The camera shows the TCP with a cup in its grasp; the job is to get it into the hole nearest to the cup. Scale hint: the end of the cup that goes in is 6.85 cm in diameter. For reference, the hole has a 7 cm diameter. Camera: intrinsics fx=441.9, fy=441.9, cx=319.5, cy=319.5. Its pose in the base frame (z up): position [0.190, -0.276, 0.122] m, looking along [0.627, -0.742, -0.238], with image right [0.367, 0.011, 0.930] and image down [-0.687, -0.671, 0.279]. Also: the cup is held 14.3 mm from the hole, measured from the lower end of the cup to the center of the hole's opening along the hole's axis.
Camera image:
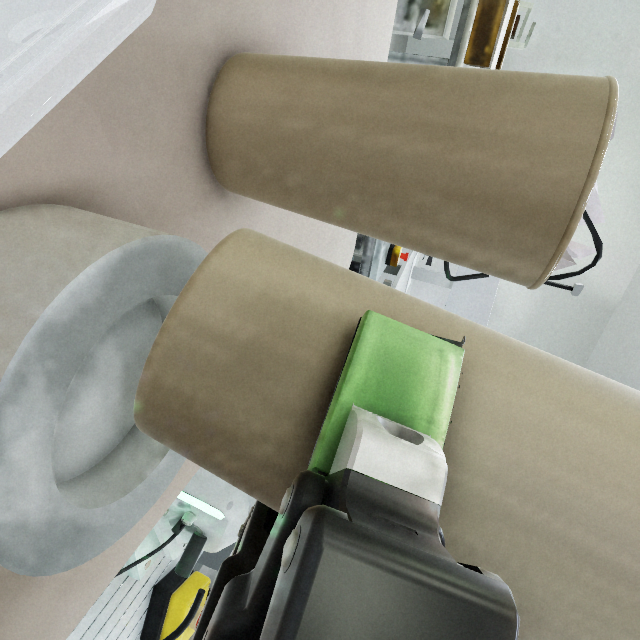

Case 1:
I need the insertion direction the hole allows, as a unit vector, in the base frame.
[0.00, 0.00, -1.00]
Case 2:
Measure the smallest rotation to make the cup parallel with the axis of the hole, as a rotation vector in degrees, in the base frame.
[-17, -2, 0]
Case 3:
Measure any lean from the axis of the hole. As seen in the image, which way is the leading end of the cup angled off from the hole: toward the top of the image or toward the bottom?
top
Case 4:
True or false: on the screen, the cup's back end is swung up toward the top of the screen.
False
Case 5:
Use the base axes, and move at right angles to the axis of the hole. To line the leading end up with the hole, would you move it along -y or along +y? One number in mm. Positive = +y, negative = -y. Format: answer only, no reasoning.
-24
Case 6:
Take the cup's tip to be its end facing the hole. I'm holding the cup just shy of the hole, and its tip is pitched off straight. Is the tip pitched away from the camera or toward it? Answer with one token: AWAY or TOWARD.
TOWARD
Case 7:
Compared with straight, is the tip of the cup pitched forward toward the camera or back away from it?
The tip is pitched forward toward the camera.
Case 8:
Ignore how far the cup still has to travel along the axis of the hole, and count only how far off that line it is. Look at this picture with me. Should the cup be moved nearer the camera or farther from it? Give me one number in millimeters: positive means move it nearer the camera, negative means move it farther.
-14 mm
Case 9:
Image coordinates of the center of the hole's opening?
x=144, y=399
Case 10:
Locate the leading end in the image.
x=195, y=326
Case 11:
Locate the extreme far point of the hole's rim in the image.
x=192, y=407
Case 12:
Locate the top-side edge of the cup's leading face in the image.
x=246, y=234
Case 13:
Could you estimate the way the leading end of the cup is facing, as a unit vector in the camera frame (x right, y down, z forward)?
[-0.90, -0.44, -0.01]
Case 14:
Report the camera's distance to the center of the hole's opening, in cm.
15.6 cm
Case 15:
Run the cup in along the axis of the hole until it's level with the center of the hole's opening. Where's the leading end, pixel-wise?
x=155, y=312
